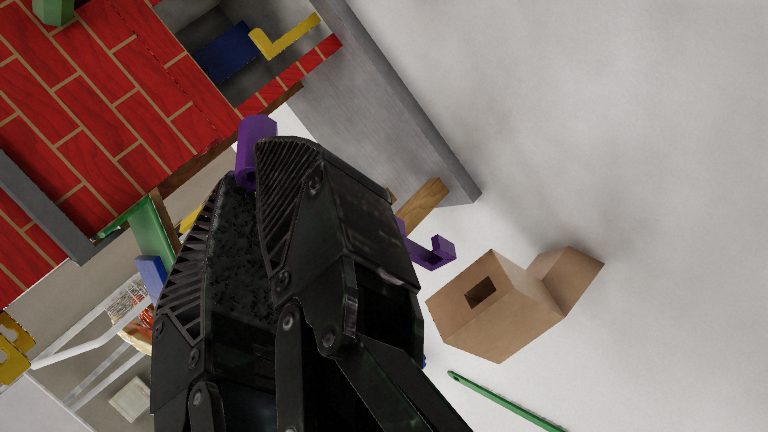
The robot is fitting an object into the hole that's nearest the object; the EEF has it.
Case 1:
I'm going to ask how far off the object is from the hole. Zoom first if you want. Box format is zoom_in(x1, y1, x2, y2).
zoom_in(380, 180, 560, 360)
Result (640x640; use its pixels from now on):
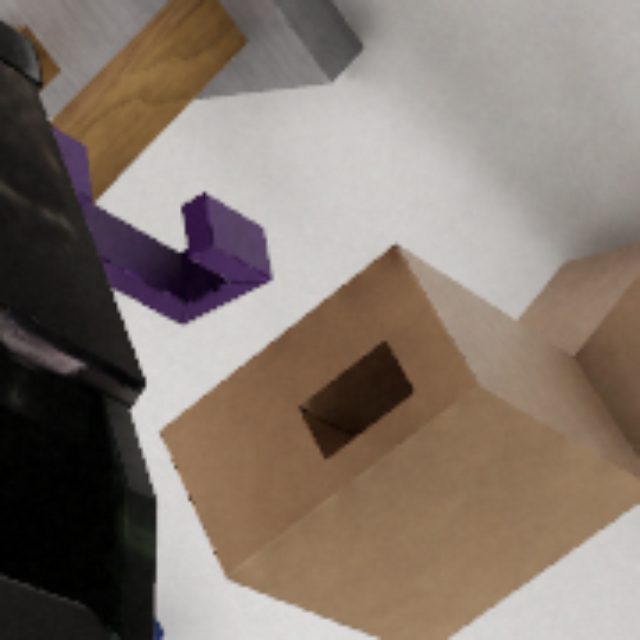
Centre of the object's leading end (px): [223, 277]
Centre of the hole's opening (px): [355, 400]
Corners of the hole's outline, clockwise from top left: [297, 407], [385, 339], [415, 392], [325, 461]
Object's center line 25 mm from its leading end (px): [94, 204]
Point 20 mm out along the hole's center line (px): [275, 357]
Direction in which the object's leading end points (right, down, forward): [0.67, 0.39, 0.63]
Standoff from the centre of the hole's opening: 35 mm
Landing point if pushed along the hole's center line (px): [367, 358]
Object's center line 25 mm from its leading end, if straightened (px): [104, 210]

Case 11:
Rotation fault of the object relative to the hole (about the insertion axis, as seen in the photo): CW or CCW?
CW

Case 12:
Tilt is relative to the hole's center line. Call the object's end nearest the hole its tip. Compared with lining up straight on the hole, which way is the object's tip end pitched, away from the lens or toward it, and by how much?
Toward the lens, 4°

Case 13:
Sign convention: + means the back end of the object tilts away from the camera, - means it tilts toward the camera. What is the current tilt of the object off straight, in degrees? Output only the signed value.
+4
